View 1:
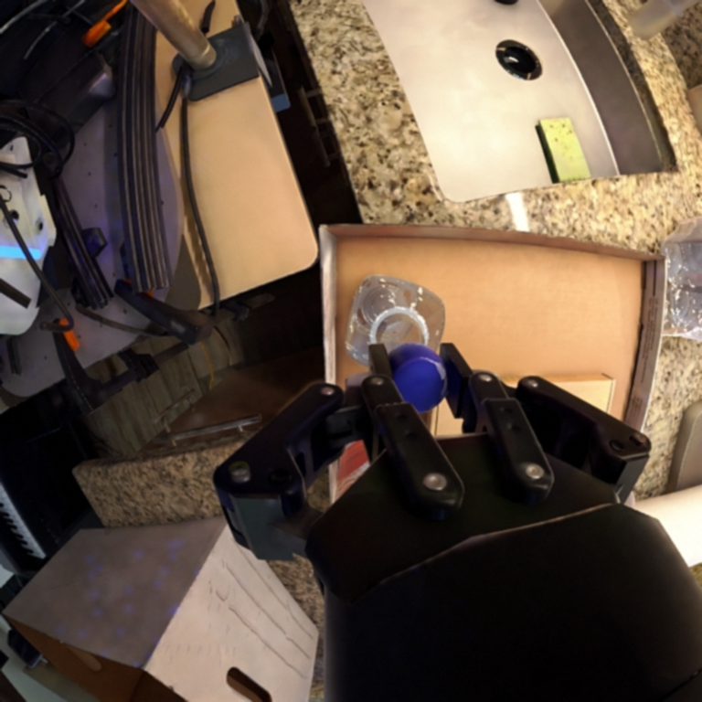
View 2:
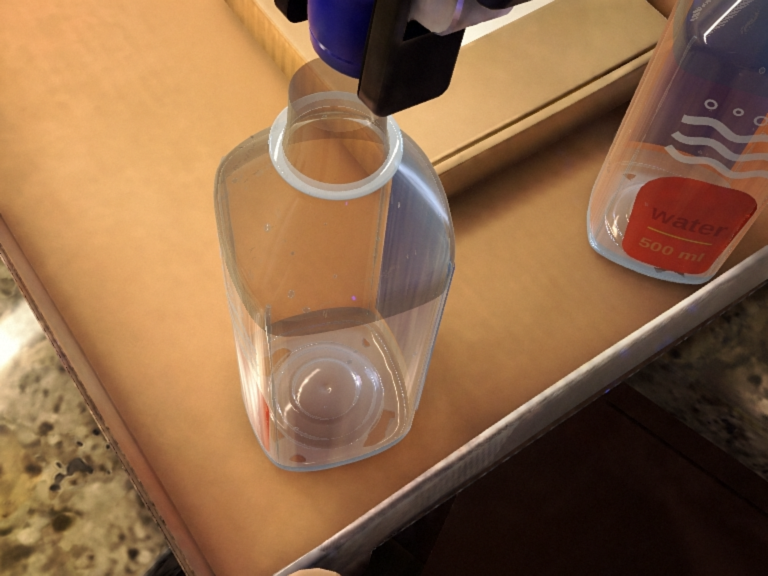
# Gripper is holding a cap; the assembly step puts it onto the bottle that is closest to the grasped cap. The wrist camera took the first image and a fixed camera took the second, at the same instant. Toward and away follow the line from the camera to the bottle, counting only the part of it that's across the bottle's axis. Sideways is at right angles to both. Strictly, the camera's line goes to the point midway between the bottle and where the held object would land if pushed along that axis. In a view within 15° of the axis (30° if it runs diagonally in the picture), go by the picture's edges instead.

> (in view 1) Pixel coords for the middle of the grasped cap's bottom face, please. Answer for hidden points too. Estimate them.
(410, 369)

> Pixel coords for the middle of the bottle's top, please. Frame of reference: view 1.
(402, 343)

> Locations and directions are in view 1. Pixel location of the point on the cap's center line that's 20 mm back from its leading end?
(419, 385)

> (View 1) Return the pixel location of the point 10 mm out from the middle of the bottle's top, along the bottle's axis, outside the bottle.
(404, 348)

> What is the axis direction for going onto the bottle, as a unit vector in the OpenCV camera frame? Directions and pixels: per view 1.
[0.04, -0.23, 0.97]

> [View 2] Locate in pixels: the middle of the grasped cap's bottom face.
(374, 39)

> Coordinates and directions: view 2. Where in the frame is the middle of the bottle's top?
(338, 92)

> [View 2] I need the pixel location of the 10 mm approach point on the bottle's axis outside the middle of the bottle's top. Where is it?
(339, 61)

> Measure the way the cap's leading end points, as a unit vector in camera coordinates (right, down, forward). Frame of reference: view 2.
[-0.08, 0.58, 0.81]

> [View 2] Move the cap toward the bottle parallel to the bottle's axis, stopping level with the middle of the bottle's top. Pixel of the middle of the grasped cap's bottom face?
(372, 62)

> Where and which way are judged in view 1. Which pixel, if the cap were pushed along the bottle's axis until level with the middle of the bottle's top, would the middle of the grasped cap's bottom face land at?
(408, 365)

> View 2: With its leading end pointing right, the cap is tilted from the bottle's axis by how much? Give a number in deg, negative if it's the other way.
-1

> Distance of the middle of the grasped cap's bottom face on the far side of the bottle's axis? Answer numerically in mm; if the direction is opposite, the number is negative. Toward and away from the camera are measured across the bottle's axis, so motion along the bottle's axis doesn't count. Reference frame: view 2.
10

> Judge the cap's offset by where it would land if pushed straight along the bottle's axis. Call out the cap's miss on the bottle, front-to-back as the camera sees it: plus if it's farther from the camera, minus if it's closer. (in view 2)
+10 mm

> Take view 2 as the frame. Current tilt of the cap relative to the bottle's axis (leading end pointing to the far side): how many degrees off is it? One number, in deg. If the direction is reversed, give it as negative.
-6

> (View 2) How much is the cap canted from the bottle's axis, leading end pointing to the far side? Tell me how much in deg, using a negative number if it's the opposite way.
-6

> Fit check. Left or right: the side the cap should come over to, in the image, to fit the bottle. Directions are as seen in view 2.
Left

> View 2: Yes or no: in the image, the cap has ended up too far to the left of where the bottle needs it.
No

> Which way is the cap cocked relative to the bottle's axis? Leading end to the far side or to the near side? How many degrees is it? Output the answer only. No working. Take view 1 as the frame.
near side, 5°

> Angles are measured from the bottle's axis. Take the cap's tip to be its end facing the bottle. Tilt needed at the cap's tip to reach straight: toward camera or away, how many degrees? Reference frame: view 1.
Away, 5°
